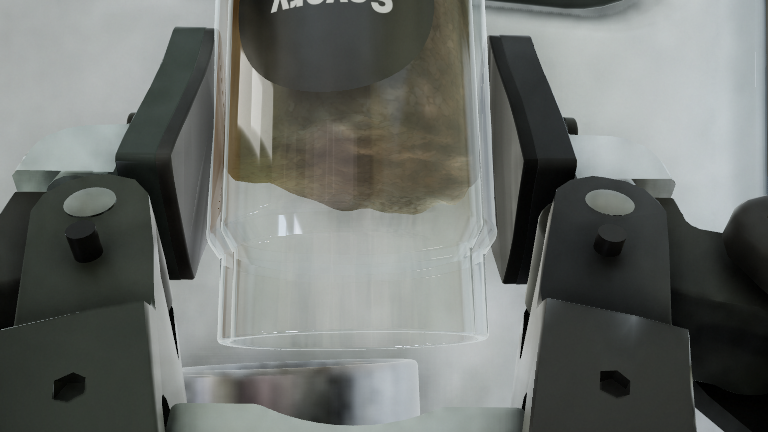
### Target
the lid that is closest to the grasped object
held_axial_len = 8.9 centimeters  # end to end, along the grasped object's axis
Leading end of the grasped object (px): (354, 342)
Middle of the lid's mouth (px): (293, 364)
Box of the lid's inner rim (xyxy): [178, 359, 400, 370]
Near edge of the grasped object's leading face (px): (361, 331)
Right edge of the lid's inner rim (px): (403, 359)
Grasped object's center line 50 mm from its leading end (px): (351, 30)
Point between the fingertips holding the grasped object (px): (352, 77)
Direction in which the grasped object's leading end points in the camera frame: [0.02, 0.97, -0.24]
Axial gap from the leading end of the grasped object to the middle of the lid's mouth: 3.5 mm
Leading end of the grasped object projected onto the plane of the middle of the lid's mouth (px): (355, 367)
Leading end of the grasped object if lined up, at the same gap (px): (293, 344)

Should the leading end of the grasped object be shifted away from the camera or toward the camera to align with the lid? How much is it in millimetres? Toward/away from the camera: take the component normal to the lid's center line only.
Can't tell exactly from this view: probably between 13.0 mm away and 29.0 mm away. I'd look again from closer, or from another side.

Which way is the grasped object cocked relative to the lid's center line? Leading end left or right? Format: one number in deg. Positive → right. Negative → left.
-1.3

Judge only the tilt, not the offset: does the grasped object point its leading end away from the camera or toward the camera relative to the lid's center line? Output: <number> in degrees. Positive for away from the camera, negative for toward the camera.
-3.9

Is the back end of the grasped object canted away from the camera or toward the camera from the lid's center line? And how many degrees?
Away, 3.9°
